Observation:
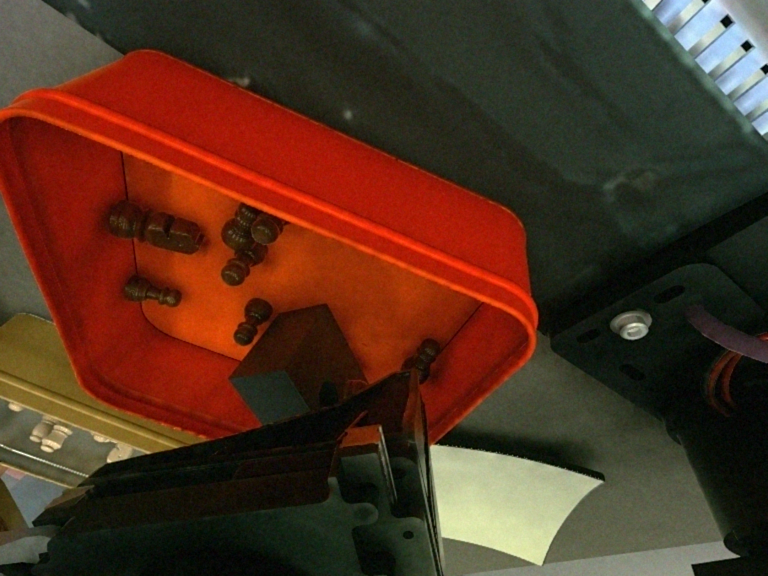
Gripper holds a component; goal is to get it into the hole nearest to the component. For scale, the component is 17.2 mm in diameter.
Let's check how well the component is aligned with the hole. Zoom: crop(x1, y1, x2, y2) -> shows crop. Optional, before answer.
crop(280, 340, 380, 440)
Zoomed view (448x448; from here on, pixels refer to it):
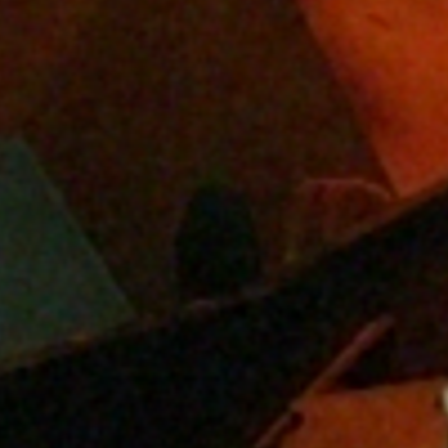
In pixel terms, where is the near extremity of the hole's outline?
x=175, y=268
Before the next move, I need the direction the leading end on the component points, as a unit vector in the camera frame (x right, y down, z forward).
[-0.95, 0.12, 0.29]
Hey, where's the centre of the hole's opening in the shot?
x=220, y=263
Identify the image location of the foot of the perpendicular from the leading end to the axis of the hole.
x=310, y=254
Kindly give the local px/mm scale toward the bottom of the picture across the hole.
8.9
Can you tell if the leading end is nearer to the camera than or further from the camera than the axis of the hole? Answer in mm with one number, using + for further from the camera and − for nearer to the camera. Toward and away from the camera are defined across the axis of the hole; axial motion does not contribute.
-0.3
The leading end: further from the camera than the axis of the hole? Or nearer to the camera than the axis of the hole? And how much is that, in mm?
nearer, 0.3 mm
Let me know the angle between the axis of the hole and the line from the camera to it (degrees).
58°
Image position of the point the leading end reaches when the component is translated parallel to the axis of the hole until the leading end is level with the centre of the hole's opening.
x=218, y=268
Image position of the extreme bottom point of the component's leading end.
x=311, y=338
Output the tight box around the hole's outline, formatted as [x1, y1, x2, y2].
[175, 183, 261, 346]
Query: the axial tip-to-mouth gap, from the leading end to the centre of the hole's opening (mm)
12.1 mm
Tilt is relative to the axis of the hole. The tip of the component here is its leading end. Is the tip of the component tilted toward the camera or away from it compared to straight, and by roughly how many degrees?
Toward the camera, 6°
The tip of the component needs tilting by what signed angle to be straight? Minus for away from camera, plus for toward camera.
-6°
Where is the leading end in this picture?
x=309, y=259
